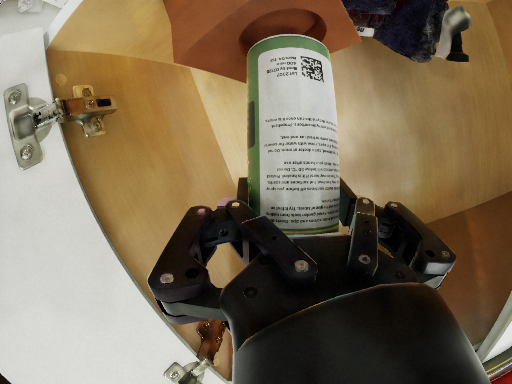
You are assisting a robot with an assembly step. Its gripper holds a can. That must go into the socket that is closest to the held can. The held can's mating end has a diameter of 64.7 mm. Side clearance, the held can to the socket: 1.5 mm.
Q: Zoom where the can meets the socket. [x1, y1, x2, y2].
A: [150, 0, 450, 300]
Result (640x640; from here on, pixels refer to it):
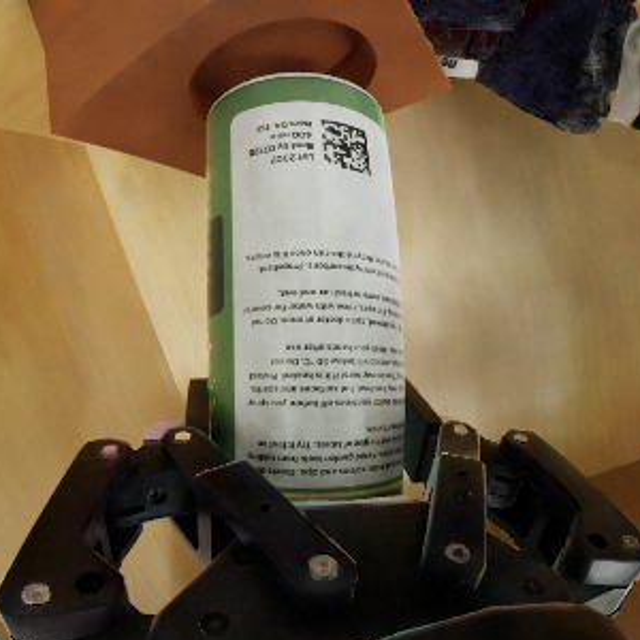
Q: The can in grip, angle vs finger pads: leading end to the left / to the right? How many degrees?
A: 0 degrees
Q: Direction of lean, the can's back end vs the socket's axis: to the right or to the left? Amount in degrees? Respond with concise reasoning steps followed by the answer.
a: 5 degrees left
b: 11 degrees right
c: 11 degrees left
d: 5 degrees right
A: Leading end at [294, 120]
50 mm back along its center line: [302, 243]
If it were straight, that would be at [330, 240]
The difference has a component of 28.2 px to the left
At about 2.91 px/mm, that's 28.2 / 2.91 = 9.7 mm
Its back end leans asin(9.7 / 50) = 11° that way, so its leading end points to the right
Answer: c
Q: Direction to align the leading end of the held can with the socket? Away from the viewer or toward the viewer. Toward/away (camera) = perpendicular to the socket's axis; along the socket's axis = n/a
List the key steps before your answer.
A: Leading end at [294, 120], socket at [284, 82]
Gap along the axis ≈ 8.3 mm
Pushed straight in, it lands at [289, 102]
Its miss has a component of 21.0 px away from the viewer
Scale that way ≈ 1.47 px/mm
Offset = 21.0 / 1.47 = 14.3 mm
Answer: toward
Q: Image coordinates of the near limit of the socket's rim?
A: [263, 23]
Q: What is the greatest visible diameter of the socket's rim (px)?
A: 192
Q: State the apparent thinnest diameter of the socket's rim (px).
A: 107
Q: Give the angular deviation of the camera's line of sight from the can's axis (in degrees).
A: 58
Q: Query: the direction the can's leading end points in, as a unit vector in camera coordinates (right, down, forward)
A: [-0.01, -1.00, -0.04]
